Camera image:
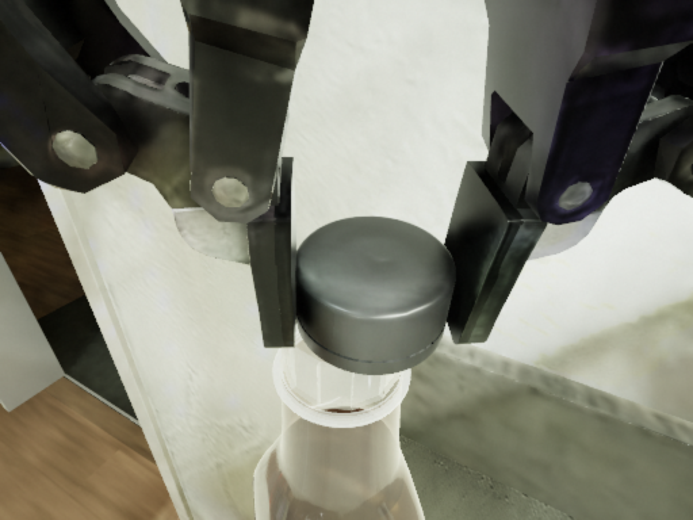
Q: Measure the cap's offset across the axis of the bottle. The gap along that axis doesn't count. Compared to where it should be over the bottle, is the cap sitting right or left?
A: right
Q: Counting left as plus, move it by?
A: 6.8 mm
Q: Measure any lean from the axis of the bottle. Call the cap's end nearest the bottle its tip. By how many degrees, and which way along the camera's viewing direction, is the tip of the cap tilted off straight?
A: 5° away from the camera
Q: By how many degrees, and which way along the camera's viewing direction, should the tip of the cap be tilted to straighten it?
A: 5° toward the camera
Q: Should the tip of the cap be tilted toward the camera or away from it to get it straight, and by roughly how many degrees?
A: Toward the camera, 5°
